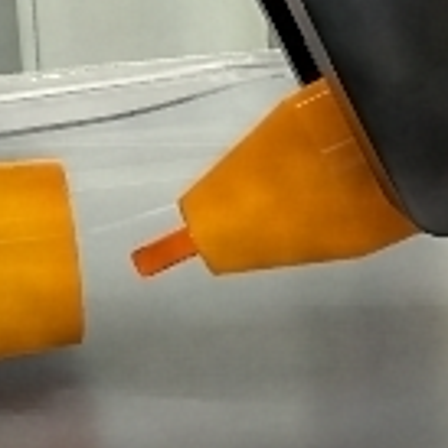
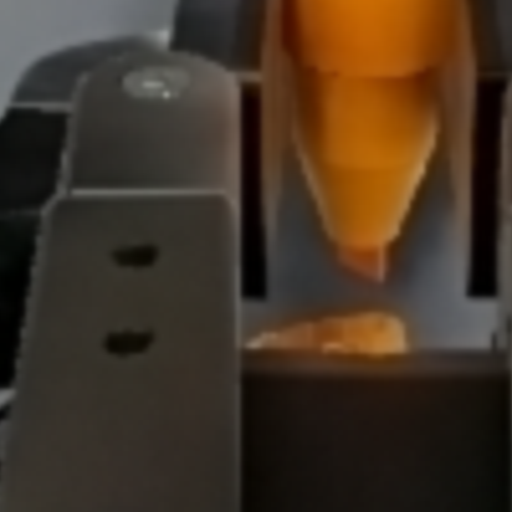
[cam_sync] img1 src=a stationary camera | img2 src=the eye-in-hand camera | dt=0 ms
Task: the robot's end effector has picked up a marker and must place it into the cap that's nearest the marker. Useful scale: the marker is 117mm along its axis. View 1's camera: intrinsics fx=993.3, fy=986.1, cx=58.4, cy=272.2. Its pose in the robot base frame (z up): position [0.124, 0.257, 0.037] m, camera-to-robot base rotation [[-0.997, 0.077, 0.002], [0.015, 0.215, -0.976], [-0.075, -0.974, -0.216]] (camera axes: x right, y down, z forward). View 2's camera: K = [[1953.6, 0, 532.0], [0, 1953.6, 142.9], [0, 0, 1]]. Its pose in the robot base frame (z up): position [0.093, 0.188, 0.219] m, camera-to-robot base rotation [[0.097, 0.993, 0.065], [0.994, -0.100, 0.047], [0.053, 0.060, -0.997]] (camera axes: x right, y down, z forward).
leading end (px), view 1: (138, 265)
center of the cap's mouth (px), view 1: (70, 251)
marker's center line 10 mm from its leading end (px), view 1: (252, 211)
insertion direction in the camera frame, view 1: [-0.99, 0.12, -0.06]
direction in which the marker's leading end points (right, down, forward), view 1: [-0.88, 0.42, 0.21]
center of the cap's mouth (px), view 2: (322, 333)
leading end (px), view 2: (366, 276)
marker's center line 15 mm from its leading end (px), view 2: (370, 145)
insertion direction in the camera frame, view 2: [0.16, 0.98, 0.10]
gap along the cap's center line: 4.9 mm
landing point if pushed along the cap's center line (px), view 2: (374, 323)
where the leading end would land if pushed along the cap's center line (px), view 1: (77, 272)

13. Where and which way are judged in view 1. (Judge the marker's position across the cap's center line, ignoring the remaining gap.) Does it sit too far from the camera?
No.

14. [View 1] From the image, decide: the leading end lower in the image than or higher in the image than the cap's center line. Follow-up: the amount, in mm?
1.8 mm lower

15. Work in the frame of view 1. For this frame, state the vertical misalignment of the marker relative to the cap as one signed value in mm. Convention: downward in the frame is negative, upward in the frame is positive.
-1.8 mm

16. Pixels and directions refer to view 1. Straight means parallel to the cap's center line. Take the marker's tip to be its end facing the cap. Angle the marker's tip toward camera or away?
toward

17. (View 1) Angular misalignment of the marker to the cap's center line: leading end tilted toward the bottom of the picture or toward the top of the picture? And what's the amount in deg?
18° down

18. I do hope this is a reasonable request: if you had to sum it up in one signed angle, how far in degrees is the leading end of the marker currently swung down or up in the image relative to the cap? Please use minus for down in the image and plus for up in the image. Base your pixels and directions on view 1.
-18°
